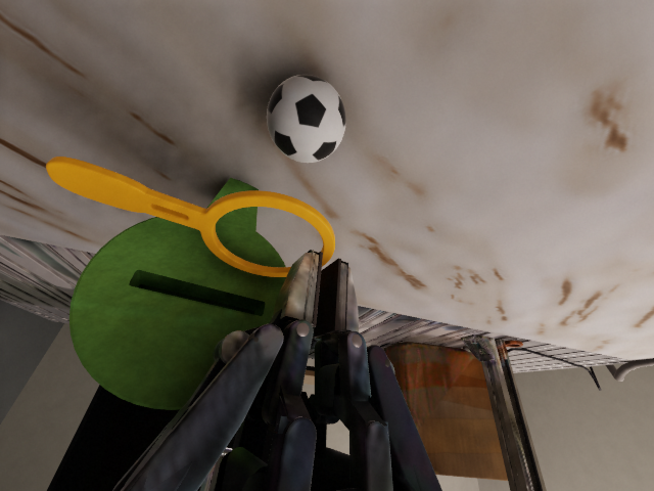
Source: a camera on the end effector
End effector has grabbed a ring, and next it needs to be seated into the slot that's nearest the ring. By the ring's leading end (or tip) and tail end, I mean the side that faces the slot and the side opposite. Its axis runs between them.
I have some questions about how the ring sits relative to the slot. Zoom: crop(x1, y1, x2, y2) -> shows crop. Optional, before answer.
crop(80, 80, 410, 410)
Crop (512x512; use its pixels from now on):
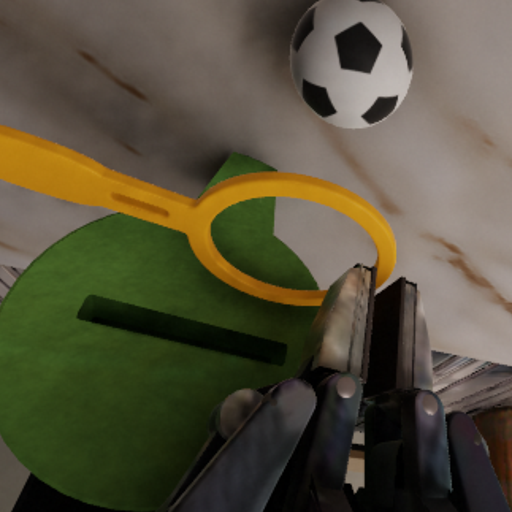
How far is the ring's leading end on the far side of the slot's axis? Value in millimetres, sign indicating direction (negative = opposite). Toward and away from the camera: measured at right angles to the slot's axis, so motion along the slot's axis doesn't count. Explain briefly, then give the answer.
Leading end at (266, 295), slot at (193, 332)
Gap along the axis ≈ 3.0 mm
Pushed straight in, it lands at (264, 298)
Its miss has a component of 62.9 px away from the camera
Scale that way ≈ 2.84 px/mm
Offset = 62.9 / 2.84 = 22.1 mm
Answer: 22.1
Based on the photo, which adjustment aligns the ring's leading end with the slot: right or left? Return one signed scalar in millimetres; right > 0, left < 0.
-14.1
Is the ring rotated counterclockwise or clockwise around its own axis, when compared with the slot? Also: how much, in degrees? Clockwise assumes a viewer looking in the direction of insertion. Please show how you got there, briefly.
Across its leading end, its midline runs from (240, 288) to (291, 302)
Matched to the slot, that would run from (240, 287) to (290, 303)
So it's rolled about 1° counterclockwise
Answer: counterclockwise, 1 degree
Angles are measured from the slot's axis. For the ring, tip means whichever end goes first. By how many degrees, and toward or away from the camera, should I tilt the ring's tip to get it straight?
5 degrees, away from the camera.
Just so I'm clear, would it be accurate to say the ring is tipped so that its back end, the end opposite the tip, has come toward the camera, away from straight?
No
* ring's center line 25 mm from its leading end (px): (289, 261)
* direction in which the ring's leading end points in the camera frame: [-0.50, 0.50, 0.71]
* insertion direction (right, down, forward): [-0.49, 0.43, 0.76]
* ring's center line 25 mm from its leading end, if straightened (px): (287, 267)
